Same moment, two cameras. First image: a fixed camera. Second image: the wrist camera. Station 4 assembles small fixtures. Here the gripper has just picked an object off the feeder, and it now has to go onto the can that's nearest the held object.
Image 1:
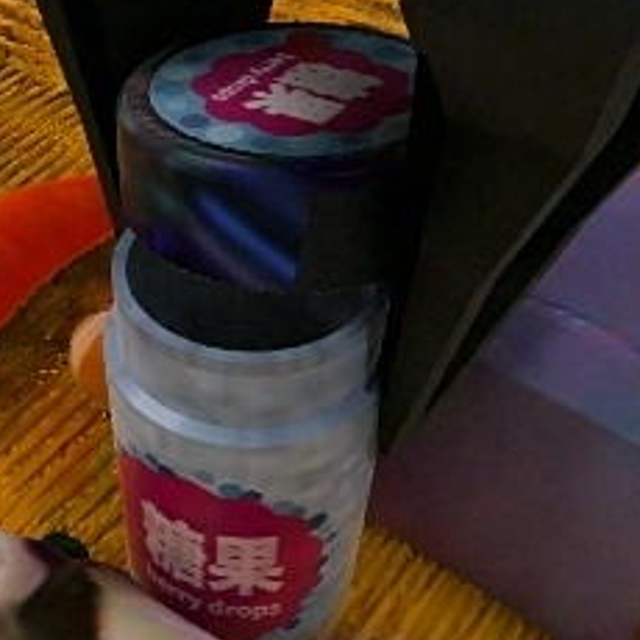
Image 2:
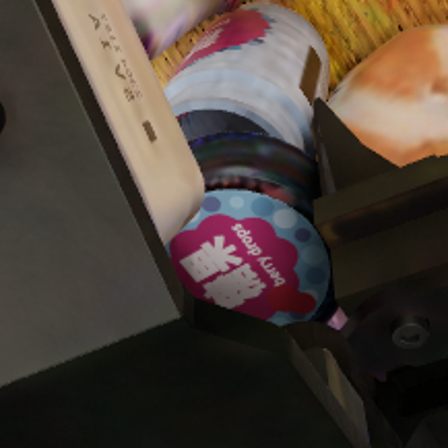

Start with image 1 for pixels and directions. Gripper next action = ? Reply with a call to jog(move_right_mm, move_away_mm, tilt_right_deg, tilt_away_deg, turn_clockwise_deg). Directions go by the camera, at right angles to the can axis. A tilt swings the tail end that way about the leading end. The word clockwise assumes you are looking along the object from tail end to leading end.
jog(-5.3, -9.9, 1, -6, 0)
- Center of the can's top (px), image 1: [250, 263]
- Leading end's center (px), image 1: [290, 196]
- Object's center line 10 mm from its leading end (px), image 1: [293, 133]
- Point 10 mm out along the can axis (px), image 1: [252, 206]
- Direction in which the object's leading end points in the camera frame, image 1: [0.05, 0.77, 0.63]
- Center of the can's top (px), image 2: [215, 179]
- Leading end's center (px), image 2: [240, 225]
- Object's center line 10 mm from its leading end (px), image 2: [237, 250]
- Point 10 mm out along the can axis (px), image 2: [206, 200]
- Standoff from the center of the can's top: 5 mm
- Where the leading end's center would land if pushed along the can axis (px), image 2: [243, 214]
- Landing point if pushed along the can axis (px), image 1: [288, 221]
